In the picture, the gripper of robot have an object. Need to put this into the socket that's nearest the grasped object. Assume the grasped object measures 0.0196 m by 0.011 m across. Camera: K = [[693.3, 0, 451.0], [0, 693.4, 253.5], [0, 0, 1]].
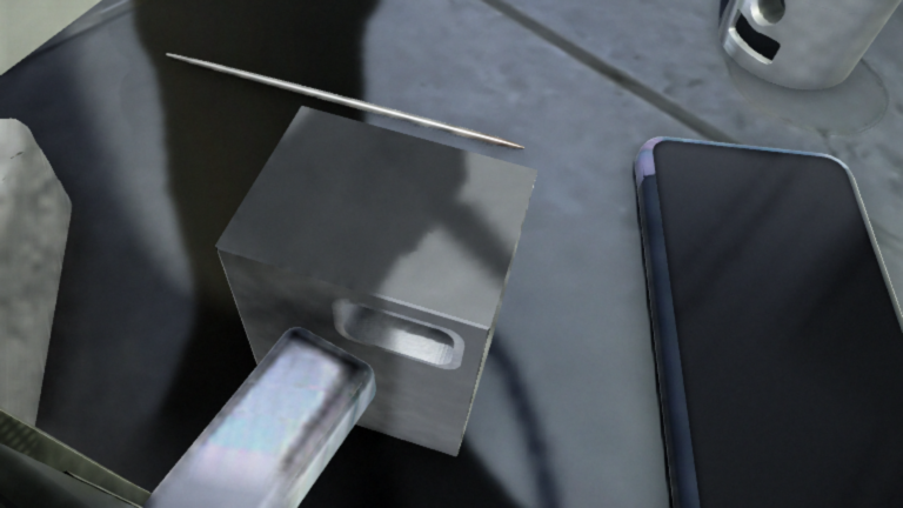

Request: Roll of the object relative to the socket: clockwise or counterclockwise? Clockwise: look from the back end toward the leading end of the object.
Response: Counterclockwise
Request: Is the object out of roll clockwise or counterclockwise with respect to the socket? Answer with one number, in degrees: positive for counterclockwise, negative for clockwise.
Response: 3.5
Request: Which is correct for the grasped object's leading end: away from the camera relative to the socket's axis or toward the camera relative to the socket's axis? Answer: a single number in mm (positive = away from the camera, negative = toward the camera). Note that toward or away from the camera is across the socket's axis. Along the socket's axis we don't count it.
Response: -2.7
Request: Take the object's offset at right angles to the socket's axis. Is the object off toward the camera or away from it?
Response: toward
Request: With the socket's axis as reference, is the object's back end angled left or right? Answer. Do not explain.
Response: Left
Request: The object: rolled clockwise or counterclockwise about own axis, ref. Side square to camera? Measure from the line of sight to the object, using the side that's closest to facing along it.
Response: Counterclockwise
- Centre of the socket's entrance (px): (397, 335)
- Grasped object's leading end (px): (338, 353)
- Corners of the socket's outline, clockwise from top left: (340, 299), (456, 334), (450, 368), (344, 335)
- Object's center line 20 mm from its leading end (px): (270, 442)
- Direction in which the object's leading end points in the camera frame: [0.50, -0.70, 0.51]
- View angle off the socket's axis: 63.5 degrees
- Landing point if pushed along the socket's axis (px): (356, 311)
